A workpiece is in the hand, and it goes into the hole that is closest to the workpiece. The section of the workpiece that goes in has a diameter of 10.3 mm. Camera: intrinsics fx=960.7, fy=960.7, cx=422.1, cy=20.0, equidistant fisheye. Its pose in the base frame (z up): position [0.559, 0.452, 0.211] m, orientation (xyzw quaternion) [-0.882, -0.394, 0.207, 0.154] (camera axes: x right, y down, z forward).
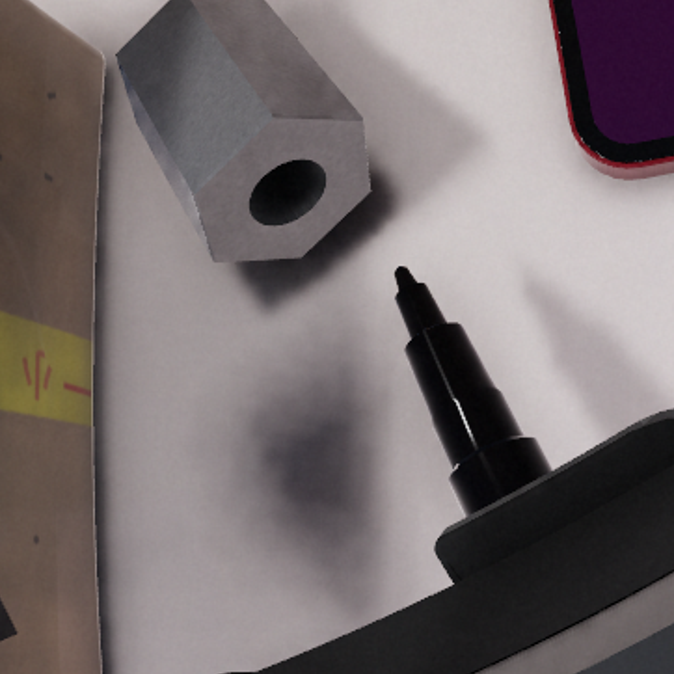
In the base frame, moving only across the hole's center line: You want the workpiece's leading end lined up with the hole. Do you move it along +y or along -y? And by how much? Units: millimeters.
7 mm -y
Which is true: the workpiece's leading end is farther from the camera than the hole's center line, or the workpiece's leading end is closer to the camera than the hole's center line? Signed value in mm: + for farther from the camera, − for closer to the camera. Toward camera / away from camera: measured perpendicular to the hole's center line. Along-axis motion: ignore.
6
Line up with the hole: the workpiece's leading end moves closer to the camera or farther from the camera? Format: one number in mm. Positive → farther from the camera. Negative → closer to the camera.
-6
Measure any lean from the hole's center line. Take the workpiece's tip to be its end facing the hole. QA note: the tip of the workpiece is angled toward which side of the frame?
Right
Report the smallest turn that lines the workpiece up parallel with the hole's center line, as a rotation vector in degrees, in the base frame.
[-3, -1, 11]
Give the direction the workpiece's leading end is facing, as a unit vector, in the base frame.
[-0.96, 0.19, -0.22]
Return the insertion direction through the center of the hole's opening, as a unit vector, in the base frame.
[-0.97, 0.00, -0.24]
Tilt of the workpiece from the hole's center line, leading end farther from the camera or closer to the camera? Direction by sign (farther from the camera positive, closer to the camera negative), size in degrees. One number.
-2
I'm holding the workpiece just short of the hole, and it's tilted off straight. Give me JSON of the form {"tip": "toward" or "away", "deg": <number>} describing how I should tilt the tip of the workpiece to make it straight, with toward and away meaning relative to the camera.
{"tip": "away", "deg": 2}
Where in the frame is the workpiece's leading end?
(398, 266)
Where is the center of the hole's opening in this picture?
(288, 193)
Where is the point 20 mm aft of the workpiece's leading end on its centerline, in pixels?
(447, 367)
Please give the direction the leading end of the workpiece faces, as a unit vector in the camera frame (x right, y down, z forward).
[-0.38, -0.63, 0.68]
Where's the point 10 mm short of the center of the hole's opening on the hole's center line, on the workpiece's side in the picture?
(314, 231)
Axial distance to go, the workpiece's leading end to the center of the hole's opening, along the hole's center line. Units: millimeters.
22 mm
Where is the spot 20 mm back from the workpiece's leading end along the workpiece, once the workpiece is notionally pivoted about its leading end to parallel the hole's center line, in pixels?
(466, 352)
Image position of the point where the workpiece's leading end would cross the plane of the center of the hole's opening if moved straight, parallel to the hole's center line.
(335, 184)
